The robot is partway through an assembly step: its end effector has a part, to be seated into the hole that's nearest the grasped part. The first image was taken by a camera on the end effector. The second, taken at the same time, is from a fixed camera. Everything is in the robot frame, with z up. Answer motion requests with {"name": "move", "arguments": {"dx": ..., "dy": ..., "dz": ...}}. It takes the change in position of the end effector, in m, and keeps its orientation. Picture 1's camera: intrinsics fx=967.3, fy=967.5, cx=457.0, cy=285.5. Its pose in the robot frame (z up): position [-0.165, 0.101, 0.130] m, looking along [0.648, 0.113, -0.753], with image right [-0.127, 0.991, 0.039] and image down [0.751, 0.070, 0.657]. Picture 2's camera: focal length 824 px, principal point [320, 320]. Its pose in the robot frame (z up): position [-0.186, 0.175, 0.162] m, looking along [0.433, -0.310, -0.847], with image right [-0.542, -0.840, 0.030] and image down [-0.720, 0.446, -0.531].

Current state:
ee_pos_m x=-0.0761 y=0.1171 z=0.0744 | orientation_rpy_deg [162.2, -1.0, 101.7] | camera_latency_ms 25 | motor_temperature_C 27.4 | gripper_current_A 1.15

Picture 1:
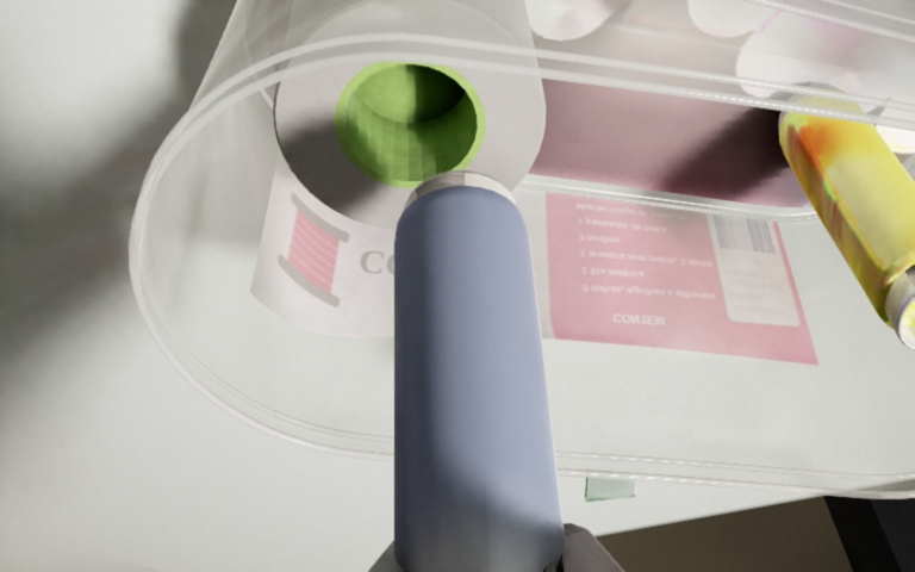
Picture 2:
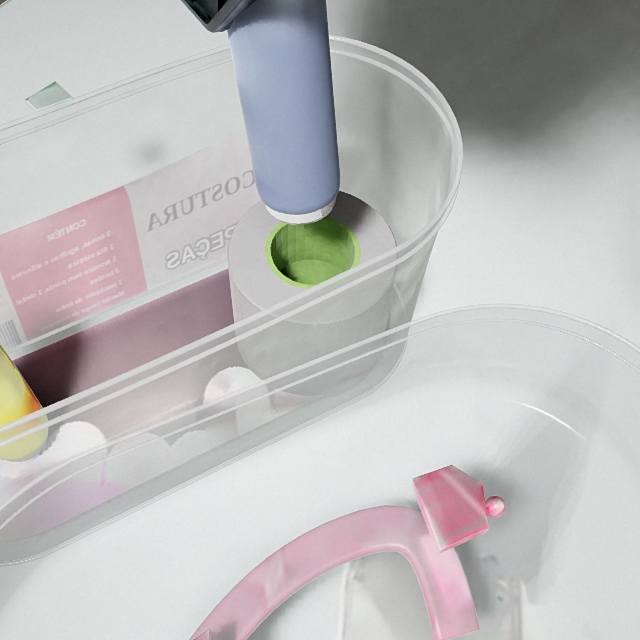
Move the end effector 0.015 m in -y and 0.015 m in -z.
{"name": "move", "arguments": {"dx": 0.0000, "dy": -0.0150, "dz": -0.0150}}

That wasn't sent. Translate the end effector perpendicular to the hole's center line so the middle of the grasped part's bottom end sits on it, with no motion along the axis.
{"name": "move", "arguments": {"dx": 0.0036, "dy": -0.0060, "dz": 0.0000}}
